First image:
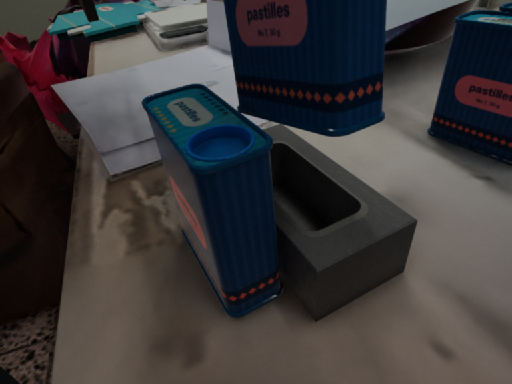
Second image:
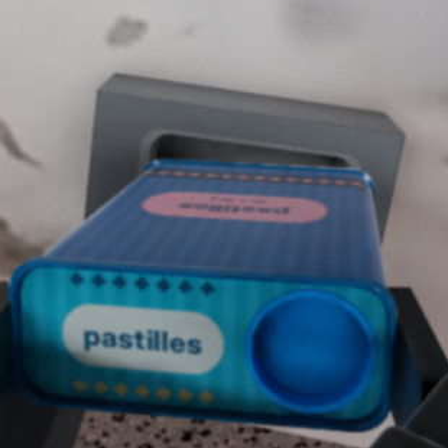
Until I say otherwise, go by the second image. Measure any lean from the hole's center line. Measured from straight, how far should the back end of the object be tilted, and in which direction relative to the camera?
5.2°, away from the camera
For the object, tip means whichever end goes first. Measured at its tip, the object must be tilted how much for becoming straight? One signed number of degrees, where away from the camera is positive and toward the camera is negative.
-5.2°
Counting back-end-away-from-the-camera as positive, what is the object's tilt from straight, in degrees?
-5.2 degrees
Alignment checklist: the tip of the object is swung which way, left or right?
right
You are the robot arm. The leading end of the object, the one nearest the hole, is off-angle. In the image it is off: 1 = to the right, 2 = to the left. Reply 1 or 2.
1
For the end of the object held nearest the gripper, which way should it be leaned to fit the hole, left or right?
right
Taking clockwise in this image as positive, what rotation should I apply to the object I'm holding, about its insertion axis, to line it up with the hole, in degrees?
+7.8°
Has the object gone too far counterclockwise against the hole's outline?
Yes
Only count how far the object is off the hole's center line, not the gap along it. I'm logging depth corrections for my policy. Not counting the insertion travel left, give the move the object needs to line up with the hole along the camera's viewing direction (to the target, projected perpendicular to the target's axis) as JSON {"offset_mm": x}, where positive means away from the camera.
{"offset_mm": 6.0}
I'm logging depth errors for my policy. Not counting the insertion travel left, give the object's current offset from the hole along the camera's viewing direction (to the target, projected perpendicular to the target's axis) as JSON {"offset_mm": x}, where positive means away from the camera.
{"offset_mm": -6.0}
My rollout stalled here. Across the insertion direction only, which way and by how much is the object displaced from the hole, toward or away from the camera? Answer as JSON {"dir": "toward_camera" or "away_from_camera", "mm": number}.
{"dir": "toward_camera", "mm": 6.0}
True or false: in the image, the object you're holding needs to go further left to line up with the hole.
True
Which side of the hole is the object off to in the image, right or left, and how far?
Right, 2.2 mm
